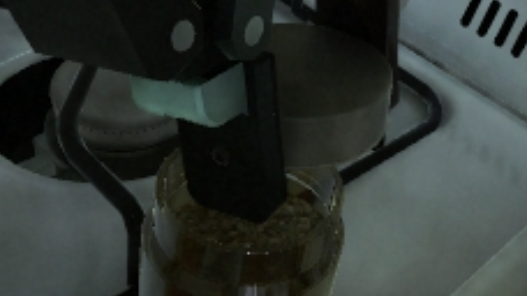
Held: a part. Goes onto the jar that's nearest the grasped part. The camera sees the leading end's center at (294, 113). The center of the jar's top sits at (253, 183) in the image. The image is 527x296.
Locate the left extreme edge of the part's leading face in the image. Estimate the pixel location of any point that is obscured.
(196, 106)
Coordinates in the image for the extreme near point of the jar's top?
(240, 253)
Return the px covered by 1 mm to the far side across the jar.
3.2
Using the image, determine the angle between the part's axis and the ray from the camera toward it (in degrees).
57
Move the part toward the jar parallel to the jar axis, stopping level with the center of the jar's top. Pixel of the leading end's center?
(292, 122)
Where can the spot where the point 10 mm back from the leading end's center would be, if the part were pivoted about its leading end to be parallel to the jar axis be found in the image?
(300, 79)
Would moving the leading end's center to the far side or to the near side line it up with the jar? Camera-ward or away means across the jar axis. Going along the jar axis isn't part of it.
near side
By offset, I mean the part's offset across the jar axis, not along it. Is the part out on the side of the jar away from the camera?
Yes
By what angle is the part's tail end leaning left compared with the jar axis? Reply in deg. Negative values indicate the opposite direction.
+5
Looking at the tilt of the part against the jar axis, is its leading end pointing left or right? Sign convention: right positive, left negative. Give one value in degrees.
+5
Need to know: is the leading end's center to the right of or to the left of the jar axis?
right
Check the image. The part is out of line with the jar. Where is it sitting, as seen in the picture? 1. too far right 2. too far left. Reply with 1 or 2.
1
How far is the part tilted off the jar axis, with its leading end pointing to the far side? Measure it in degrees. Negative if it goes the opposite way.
-3
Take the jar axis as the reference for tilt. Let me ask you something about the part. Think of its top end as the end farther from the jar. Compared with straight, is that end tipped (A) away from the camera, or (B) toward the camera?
A
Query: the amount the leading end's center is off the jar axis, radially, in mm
23.5
